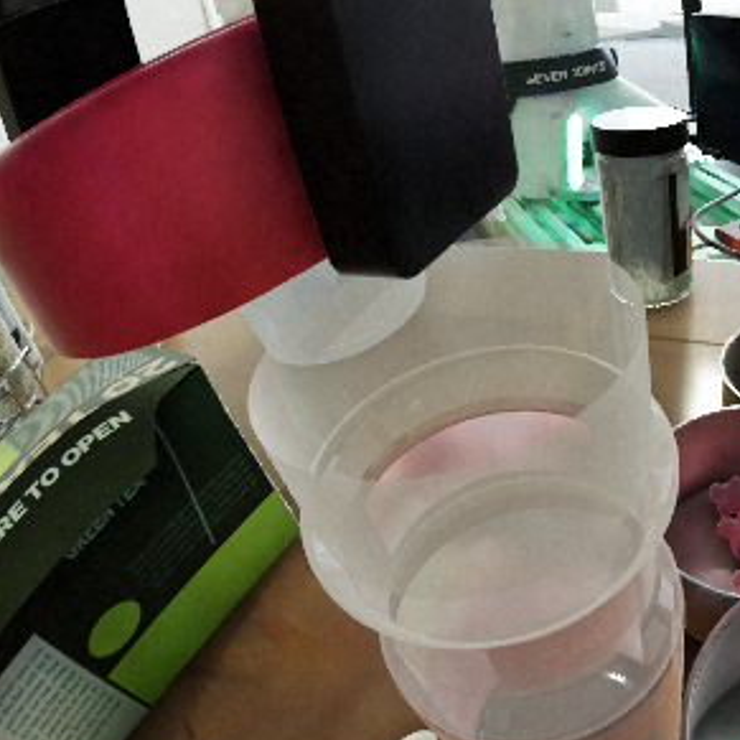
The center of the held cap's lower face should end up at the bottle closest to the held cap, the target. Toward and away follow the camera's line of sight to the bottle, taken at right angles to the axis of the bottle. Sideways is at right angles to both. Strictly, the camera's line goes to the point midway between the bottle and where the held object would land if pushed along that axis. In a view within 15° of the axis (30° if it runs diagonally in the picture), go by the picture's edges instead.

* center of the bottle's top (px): [475, 449]
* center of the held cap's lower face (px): [237, 208]
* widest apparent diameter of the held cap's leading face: 454 px
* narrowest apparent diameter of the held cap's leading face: 136 px
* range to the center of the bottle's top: 8.0 cm
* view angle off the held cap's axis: 74.0°
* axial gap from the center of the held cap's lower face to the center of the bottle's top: 0.0355 m
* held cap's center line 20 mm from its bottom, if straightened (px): [182, 47]
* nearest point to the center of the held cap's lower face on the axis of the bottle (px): [396, 184]
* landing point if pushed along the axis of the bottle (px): [335, 435]
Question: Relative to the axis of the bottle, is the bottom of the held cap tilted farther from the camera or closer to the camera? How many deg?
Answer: farther, 3.3°
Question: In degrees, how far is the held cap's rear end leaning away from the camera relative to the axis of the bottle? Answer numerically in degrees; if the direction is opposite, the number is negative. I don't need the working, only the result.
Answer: -3.3
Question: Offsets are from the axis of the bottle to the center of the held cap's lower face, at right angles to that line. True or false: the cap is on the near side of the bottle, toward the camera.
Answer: False
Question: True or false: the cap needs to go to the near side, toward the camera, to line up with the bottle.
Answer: True
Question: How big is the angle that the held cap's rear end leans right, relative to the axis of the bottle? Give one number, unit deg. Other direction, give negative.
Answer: -3.1
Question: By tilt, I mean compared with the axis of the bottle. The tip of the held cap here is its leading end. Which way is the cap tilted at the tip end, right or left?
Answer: Right
